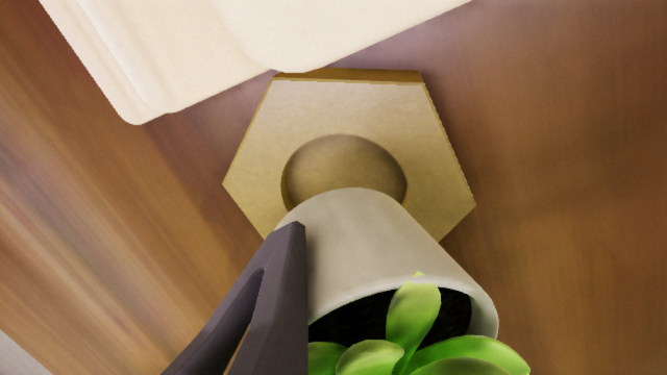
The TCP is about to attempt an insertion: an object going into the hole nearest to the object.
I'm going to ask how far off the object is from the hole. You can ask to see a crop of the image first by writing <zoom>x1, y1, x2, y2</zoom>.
<zoom>190, 0, 530, 340</zoom>
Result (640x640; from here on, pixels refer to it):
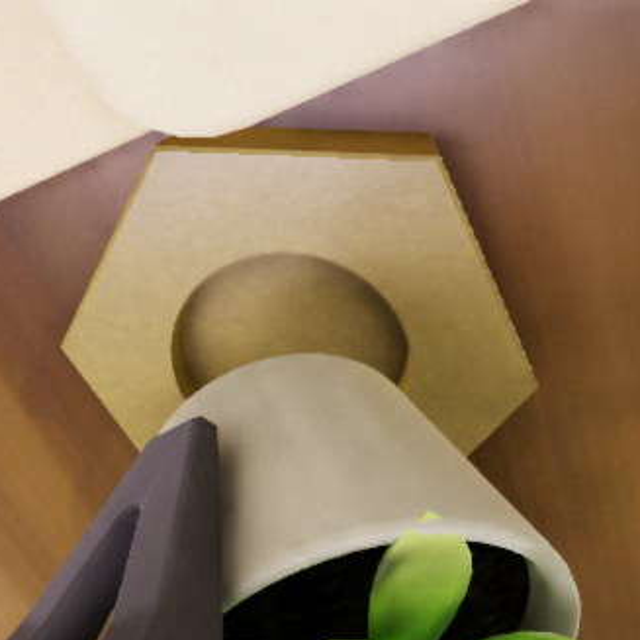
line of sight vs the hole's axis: 31.0°
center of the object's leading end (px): (284, 467)
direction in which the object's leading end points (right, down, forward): [-0.22, -0.51, 0.83]
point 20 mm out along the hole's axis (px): (277, 406)
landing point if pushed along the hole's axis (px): (305, 365)
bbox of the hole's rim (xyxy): [170, 252, 409, 462]
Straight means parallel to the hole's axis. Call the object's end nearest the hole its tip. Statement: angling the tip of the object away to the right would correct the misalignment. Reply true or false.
true
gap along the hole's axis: 44.3 mm
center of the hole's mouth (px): (287, 367)
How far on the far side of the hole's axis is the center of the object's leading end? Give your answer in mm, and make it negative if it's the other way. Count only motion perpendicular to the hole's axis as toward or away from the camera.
-1.7
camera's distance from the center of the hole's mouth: 17.4 cm
